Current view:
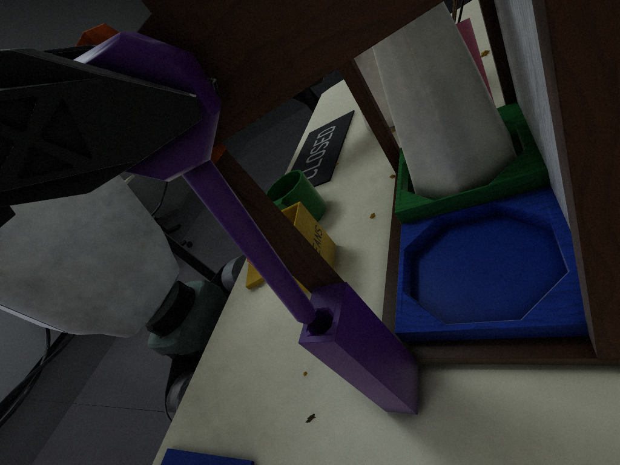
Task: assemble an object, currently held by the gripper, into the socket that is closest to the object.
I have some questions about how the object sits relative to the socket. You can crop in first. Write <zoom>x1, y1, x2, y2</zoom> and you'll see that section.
<zoom>260, 280, 360, 380</zoom>
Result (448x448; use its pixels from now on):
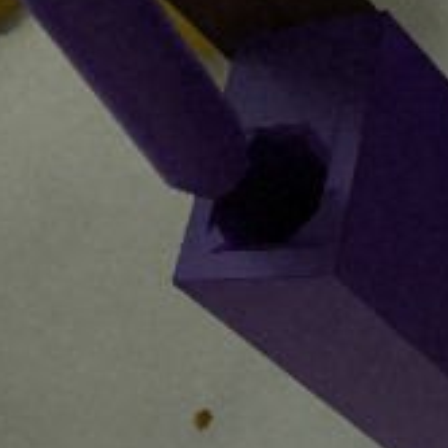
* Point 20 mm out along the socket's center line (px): (155, 81)
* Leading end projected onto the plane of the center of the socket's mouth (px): (243, 192)
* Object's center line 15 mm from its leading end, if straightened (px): (128, 90)
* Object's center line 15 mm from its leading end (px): (152, 81)
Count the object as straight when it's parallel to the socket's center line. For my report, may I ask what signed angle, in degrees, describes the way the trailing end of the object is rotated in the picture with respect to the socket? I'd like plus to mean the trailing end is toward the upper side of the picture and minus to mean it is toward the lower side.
+8°
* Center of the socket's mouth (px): (270, 185)
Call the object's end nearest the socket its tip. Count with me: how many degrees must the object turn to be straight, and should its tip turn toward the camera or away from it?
6 degrees, toward the camera.
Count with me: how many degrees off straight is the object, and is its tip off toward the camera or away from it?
6 degrees, away from the camera.
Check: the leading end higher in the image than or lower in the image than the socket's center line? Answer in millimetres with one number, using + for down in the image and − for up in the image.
2.3
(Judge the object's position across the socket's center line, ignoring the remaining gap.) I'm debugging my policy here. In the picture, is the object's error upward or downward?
Downward
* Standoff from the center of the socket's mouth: 4.8 mm
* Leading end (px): (217, 169)
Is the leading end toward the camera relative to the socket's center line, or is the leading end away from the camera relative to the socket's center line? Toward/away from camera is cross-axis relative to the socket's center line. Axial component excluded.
Away
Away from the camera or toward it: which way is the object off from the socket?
away
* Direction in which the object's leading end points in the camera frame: [0.41, 0.71, 0.57]
